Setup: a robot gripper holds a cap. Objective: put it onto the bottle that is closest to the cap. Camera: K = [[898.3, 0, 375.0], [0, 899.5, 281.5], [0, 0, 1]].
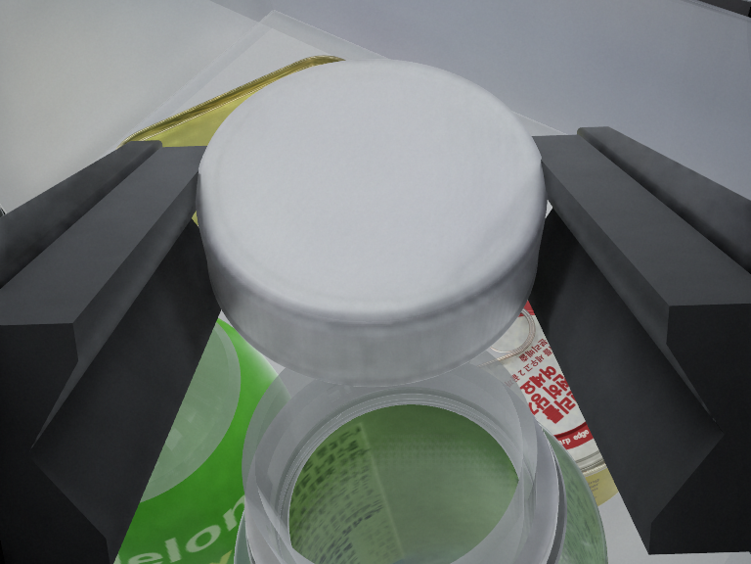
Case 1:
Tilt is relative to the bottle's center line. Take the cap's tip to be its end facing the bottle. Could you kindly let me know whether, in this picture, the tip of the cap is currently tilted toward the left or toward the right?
The tip is tilted toward the left.
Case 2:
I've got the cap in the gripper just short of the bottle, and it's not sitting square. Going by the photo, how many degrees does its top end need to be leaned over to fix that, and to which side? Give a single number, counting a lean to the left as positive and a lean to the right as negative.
7°
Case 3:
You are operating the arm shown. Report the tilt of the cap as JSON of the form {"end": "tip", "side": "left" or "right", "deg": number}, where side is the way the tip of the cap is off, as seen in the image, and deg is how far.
{"end": "tip", "side": "left", "deg": 7}
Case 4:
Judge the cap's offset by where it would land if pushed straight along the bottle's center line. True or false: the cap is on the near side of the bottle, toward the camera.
False
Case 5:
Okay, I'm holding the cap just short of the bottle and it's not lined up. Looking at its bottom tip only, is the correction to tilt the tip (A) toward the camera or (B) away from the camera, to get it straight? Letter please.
A
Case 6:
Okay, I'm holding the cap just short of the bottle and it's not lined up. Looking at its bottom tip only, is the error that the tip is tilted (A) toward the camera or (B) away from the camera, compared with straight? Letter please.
B
